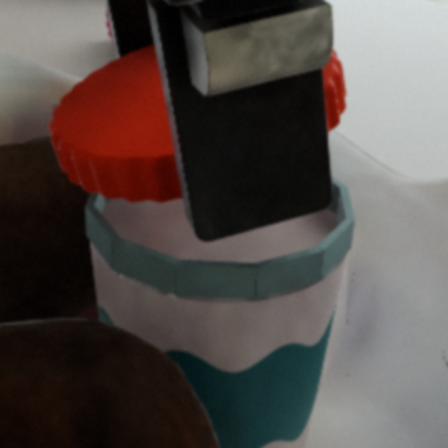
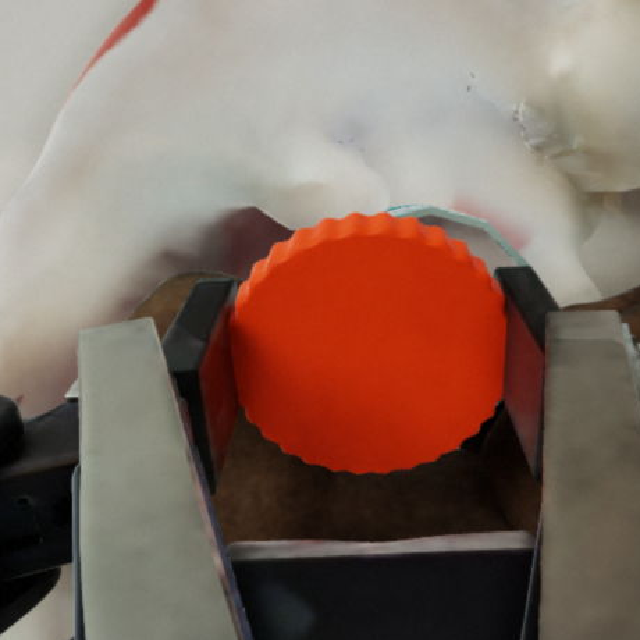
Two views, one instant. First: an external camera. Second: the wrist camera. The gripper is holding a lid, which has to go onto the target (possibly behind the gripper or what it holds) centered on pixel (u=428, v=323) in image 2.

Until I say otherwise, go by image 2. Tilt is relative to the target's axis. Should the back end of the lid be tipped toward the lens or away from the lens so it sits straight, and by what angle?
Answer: Toward the lens, 14.9°

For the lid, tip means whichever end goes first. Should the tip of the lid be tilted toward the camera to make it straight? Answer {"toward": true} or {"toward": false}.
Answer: {"toward": false}

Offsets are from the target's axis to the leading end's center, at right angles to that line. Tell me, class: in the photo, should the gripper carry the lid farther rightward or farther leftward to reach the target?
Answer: It should carry it farther rightward.
